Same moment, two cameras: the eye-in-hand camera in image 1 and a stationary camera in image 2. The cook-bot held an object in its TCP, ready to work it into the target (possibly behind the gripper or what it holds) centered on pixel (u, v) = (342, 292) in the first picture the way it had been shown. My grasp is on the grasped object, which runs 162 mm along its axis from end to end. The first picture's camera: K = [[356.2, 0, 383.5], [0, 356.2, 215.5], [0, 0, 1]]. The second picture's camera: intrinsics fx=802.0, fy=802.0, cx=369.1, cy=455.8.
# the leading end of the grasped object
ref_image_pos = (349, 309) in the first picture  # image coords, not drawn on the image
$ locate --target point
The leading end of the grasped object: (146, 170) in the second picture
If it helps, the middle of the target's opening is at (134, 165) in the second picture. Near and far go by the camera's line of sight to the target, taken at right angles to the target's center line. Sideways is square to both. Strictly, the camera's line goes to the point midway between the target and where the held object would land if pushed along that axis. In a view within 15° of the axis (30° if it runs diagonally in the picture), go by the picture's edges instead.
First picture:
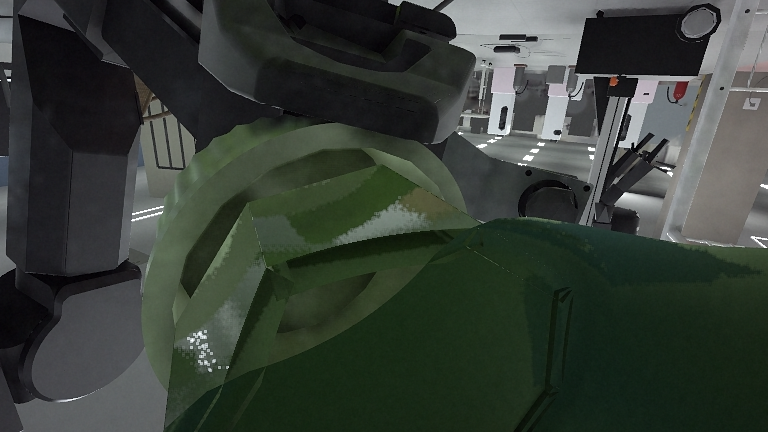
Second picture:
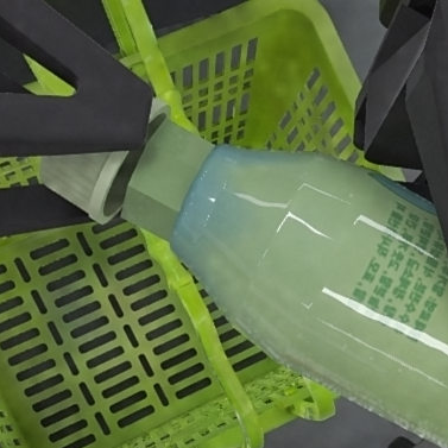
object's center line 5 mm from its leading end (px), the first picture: (370, 346)
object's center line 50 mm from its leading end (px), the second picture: (331, 272)
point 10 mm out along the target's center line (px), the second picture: (171, 190)
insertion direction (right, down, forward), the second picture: [-0.83, -0.51, -0.24]
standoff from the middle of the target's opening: 2.8 mm
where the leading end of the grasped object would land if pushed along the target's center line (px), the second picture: (135, 163)
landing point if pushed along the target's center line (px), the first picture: (337, 294)

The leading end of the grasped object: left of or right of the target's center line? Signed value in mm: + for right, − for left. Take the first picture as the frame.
-0.5
